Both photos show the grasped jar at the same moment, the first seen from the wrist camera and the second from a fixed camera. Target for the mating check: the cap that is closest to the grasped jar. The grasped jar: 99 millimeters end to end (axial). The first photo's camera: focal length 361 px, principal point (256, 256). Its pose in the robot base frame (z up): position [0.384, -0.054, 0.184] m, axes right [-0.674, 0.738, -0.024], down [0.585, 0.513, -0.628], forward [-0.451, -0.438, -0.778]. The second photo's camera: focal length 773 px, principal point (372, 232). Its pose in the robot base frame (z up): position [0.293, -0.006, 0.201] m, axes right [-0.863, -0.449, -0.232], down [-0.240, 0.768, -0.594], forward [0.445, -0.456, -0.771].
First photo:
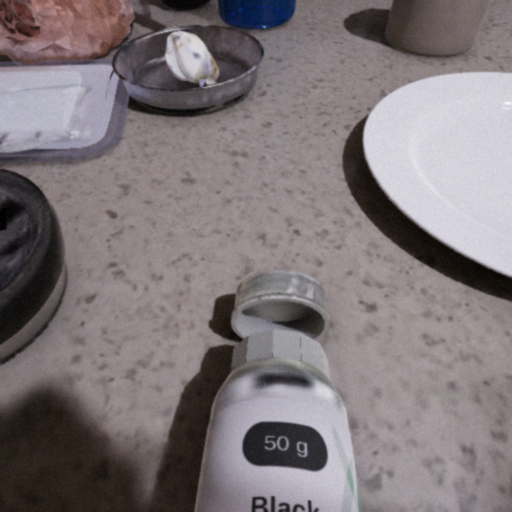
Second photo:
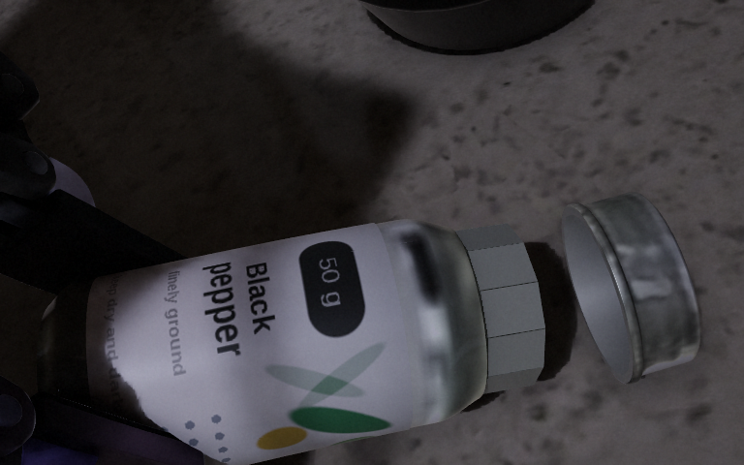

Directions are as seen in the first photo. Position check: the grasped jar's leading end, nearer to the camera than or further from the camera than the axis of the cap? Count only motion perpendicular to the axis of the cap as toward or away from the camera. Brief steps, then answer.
The first photo: leading end at (278, 361), cap at (279, 325)
The second photo: leading end at (513, 303), cap at (595, 293)
Let g be the gap along the axis, d the offset away from the first photo's camera, and s the offset to the right in the first photo
s ≈ -0.4 mm
In the first photo it looks 13.8 mm out along the axis: 0.86 g + 0.52 d = 13.8
In the second photo it looks -3.0 mm across the axis (down is positive): 0.53 d + 0.85 s = -3.0
Solving: g = 19.1 mm, d = -5.0 mm
Final answer: Nearer
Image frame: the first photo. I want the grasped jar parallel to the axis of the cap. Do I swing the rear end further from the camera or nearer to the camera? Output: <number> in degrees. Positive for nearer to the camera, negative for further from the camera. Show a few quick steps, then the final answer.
If it were straight, the grasped jar would be seen about 64° from end-on
It's seen about 53° from end-on
Its rear end leans 64 - 53 = 11° nearer to the camera, so its leading end points further from the camera
Final answer: -11
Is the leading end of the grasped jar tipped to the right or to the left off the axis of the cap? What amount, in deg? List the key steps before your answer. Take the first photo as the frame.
Leading end at (278, 361)
30 mm back along its center line: (278, 440)
If it were straight, that would be at (279, 447)
The difference has a component of 0.4 px to the left
At about 3.1 px/mm, that's 0.4 / 3.1 = 0.1 mm
Its rear end leans asin(0.1 / 30) = 0° that way
Final answer: 0 deg
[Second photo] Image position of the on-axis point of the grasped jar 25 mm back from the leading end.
(405, 320)
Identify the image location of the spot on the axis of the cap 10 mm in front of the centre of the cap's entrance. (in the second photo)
(553, 305)
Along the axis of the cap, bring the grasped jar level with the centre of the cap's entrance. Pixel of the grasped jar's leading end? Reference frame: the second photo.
(595, 279)
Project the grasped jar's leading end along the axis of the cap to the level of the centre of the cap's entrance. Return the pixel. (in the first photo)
(278, 318)
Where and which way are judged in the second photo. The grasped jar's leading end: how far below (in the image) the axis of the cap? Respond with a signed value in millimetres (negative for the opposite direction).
-3.0
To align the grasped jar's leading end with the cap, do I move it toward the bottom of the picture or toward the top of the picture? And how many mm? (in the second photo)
Down, 3.0 mm
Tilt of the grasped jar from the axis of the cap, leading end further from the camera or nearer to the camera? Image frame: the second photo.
Further
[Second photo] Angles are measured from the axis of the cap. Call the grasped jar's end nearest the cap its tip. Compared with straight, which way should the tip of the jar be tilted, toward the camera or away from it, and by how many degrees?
Toward the camera, 10°
